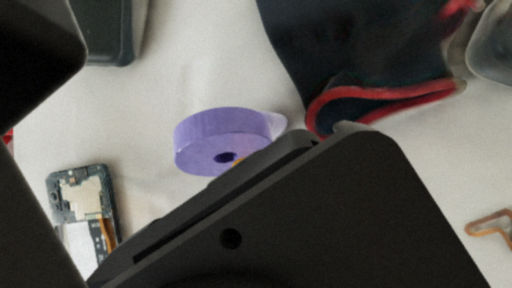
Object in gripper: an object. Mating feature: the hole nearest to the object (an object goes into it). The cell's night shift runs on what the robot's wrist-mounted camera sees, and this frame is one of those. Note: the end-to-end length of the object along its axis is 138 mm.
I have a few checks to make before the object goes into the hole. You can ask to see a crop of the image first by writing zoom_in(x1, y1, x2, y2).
zoom_in(190, 100, 290, 200)
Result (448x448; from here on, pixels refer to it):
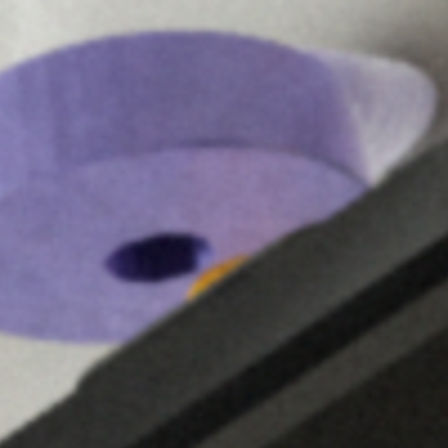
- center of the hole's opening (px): [160, 258]
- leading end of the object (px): [225, 275]
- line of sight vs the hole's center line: 66 deg
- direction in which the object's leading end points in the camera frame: [-0.44, -0.80, 0.41]
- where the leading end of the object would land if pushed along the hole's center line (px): [221, 254]
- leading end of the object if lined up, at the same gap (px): [163, 281]
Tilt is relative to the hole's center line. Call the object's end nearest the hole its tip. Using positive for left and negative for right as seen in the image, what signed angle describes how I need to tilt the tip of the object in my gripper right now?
-16°
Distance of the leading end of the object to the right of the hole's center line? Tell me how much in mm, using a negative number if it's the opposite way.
+7.5
